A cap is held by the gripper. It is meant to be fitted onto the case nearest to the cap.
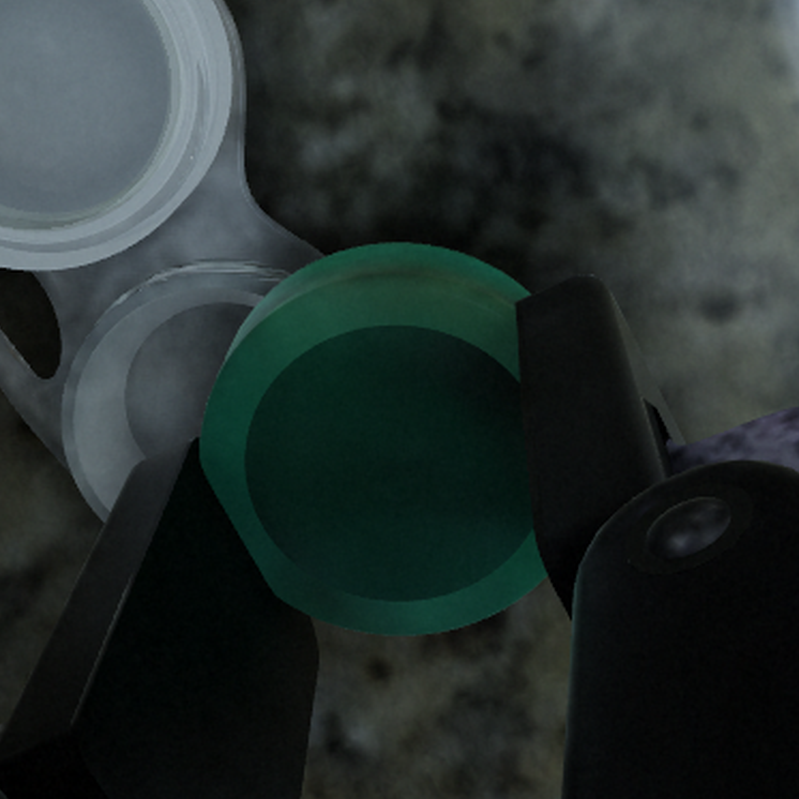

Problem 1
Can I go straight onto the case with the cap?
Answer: No. Swing the cap's rear end 6.0° toward the camera, pivoting on its leading end. Shift the cap 1.5 cm left and 0.5 cm away from the camera. Then guide it straight on.
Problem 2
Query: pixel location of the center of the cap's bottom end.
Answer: [400, 415]
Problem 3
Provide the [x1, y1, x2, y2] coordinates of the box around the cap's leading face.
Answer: [217, 241, 584, 577]
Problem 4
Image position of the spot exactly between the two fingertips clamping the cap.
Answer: [421, 480]
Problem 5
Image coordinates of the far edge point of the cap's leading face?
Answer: [362, 573]
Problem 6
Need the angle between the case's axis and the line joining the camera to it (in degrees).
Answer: 22.0°
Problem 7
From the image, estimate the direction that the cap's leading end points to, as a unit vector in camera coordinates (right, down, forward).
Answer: [0.03, -0.26, 0.97]
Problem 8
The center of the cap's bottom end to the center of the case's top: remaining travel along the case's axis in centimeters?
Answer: 0.2 cm
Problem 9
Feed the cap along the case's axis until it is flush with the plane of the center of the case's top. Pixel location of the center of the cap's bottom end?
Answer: [400, 405]
